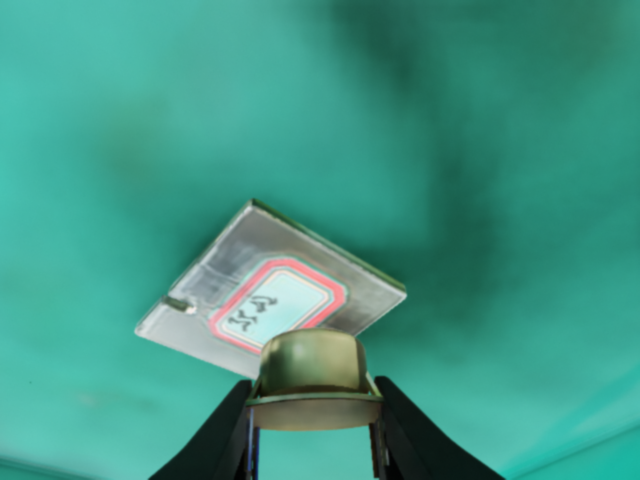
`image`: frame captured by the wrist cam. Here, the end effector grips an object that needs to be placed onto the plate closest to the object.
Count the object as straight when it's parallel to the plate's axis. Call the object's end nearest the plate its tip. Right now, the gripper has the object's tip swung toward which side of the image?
Left
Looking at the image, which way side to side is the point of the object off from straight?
Left
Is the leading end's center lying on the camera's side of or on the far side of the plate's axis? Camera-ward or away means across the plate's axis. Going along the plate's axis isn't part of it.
camera's side
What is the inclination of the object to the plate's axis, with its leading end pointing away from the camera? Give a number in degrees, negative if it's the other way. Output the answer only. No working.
-13
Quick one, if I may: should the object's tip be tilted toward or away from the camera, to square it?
Away
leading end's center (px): [312, 345]
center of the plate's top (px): [266, 316]
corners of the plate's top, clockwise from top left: [242, 199], [411, 295], [282, 392], [132, 336]
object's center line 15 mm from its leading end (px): [314, 405]
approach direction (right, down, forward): [-0.02, -0.65, 0.76]
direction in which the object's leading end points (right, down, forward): [-0.04, -0.81, 0.59]
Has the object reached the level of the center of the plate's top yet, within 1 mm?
no
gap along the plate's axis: 10.3 mm
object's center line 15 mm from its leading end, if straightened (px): [313, 399]
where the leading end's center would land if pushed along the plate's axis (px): [312, 313]
